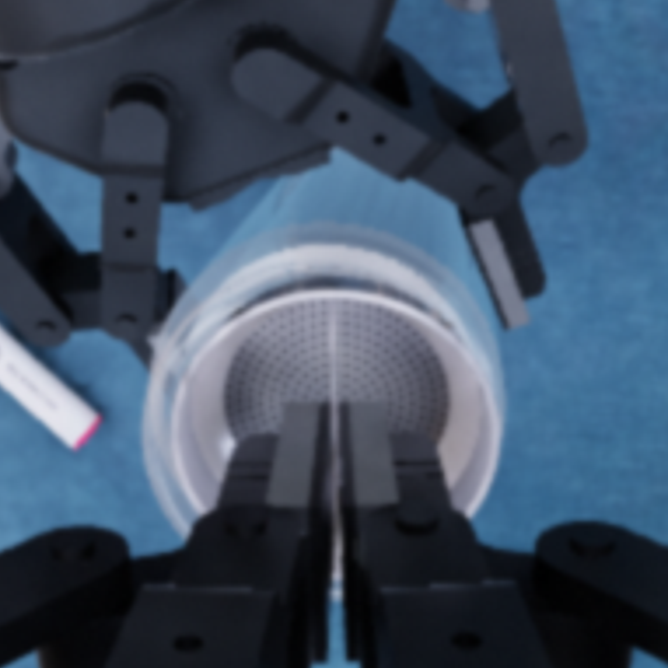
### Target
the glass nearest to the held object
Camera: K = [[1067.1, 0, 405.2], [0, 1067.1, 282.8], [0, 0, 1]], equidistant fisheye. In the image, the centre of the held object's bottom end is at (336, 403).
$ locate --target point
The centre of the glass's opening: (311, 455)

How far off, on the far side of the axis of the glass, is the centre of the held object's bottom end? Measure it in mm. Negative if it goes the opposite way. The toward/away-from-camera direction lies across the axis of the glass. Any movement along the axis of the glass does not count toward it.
-13.4

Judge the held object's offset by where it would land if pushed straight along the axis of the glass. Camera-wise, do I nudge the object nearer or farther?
farther

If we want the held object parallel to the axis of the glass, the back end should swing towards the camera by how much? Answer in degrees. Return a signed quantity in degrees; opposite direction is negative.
+3

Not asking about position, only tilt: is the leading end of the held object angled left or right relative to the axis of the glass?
left

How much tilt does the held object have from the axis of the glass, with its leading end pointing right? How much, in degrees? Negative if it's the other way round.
-5

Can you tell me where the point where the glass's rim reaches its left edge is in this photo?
(159, 412)

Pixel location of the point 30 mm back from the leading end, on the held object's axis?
(332, 498)

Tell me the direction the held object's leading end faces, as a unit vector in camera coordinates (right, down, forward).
[-0.04, -0.34, 0.94]

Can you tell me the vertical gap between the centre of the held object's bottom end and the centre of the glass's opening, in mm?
5.7 mm

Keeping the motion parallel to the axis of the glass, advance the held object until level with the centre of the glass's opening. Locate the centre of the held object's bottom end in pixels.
(339, 390)

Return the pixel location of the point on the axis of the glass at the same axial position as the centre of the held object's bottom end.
(307, 469)
